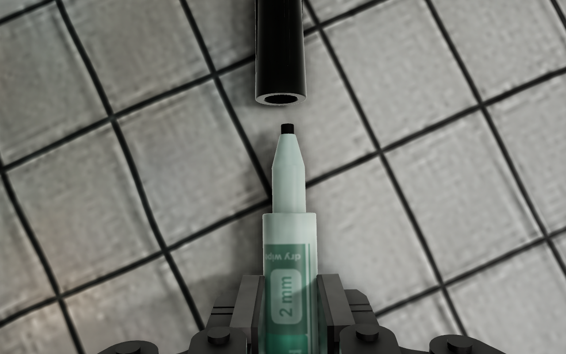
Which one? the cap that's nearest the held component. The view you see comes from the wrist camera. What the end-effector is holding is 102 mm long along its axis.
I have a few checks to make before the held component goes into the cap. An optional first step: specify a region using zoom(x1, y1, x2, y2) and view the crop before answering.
zoom(210, 80, 380, 250)
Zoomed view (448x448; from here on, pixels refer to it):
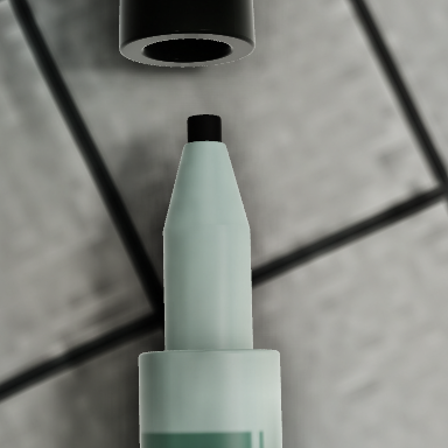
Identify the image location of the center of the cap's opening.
[187, 50]
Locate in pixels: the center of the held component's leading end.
[204, 117]
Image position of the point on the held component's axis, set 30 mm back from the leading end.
[209, 377]
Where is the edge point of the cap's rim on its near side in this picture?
[186, 39]
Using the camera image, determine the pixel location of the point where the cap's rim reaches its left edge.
[143, 51]
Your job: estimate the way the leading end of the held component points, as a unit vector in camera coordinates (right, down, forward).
[-0.02, -0.99, 0.11]
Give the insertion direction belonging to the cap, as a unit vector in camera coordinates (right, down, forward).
[-0.02, -0.99, 0.11]
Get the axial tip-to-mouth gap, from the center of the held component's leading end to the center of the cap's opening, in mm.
8.0 mm
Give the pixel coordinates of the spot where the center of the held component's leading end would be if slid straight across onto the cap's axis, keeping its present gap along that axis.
[188, 118]
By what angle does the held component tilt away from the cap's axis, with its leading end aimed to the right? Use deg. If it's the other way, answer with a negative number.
0
